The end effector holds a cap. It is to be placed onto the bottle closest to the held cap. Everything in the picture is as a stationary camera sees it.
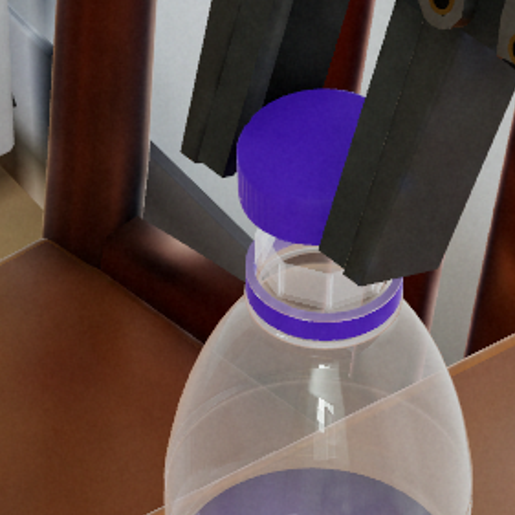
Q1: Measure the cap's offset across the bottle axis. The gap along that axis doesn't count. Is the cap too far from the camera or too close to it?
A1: Too far from the camera, by 3.2 mm.

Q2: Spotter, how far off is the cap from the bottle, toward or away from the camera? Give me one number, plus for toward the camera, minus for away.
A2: -3.2 mm

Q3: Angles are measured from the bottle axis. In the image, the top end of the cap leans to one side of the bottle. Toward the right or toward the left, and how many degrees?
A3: Toward the left, 5.0°

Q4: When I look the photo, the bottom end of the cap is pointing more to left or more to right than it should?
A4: right

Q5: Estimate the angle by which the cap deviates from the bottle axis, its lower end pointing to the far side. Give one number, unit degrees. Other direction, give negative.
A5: 3.4

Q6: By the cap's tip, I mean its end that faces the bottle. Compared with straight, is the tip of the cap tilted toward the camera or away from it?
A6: The tip is tilted 3.4° away from the camera.
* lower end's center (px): (322, 186)
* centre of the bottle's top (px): (325, 231)
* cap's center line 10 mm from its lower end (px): (318, 149)
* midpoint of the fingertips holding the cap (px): (310, 201)
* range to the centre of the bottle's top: 57.7 cm
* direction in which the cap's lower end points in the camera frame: [0.13, 0.68, 0.72]
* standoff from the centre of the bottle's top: 8.8 mm
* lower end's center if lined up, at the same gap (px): (326, 197)
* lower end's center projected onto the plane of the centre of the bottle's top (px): (321, 220)
